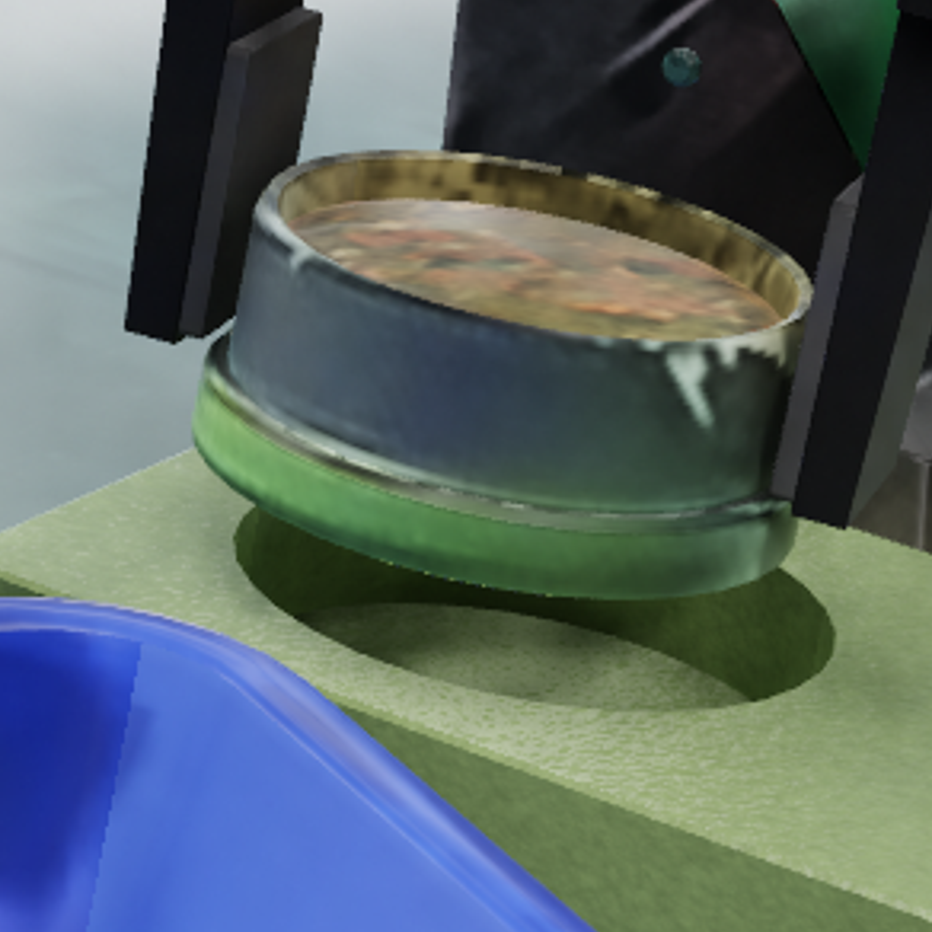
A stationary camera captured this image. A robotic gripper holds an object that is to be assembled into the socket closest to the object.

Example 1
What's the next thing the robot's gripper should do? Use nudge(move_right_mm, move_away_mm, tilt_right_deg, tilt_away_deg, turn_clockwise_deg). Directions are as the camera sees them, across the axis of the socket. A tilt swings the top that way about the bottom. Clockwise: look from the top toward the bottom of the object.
nudge(7.3, 5.5, -1, 0, 0)
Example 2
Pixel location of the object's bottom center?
[492, 484]
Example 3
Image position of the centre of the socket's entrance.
[535, 584]
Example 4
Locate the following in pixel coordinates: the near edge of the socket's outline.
[516, 698]
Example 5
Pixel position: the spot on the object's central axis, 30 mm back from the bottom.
[538, 250]
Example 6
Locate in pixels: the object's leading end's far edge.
[511, 387]
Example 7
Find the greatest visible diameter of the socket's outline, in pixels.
608 px
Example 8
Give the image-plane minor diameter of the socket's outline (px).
217 px
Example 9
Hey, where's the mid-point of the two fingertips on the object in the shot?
[512, 390]
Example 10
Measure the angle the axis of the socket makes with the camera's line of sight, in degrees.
69.2°
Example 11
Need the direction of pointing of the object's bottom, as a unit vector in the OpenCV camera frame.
[-0.17, 0.93, 0.31]
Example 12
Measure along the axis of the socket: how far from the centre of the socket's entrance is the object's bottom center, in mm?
13.8 mm
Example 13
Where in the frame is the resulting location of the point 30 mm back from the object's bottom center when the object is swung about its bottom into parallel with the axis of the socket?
[534, 249]
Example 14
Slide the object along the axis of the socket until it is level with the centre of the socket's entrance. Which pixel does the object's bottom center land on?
[473, 589]
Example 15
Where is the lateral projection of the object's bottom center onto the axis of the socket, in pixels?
[554, 479]
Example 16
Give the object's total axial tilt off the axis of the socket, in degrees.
0.9°
